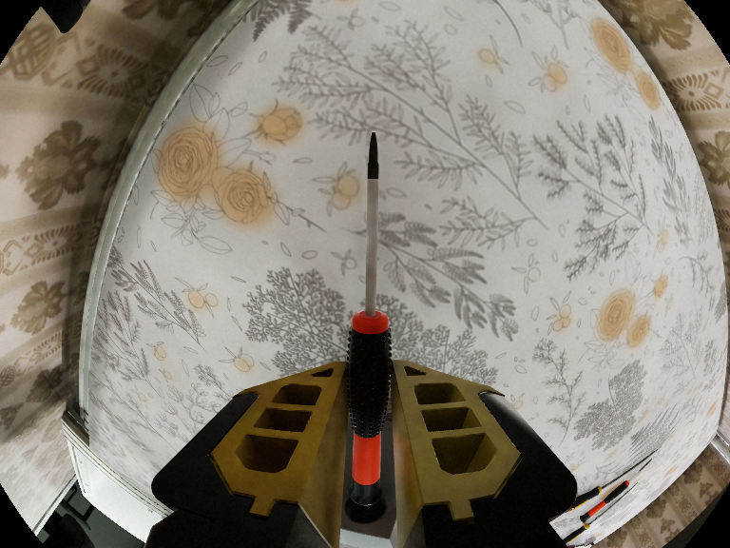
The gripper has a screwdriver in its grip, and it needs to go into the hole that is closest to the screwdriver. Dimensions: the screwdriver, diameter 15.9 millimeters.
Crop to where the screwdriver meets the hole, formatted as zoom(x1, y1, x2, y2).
zoom(290, 408, 430, 548)
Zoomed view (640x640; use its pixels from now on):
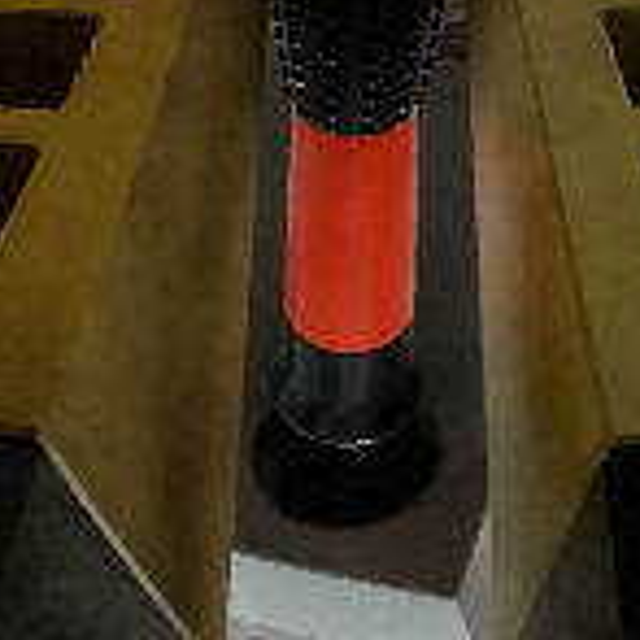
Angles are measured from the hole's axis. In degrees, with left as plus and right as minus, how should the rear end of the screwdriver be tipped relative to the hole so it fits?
+10°
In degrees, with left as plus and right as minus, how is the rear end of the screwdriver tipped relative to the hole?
-10°
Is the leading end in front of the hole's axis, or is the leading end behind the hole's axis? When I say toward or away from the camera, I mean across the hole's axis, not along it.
behind
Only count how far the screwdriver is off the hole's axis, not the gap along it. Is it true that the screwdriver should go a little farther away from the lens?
No
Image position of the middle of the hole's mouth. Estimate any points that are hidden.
[345, 448]
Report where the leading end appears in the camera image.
[346, 388]
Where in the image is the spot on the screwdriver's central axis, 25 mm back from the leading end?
[350, 257]
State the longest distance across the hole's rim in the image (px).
192
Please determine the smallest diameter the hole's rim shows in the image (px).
153
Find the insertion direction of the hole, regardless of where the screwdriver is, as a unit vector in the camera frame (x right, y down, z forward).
[0.17, 0.94, 0.29]
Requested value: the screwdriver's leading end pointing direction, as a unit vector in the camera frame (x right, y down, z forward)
[-0.01, 0.96, 0.28]
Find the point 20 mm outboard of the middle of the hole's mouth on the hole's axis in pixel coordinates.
[307, 357]
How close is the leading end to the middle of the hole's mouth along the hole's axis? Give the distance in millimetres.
2.4 mm
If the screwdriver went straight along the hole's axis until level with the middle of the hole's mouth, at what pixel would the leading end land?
[350, 398]
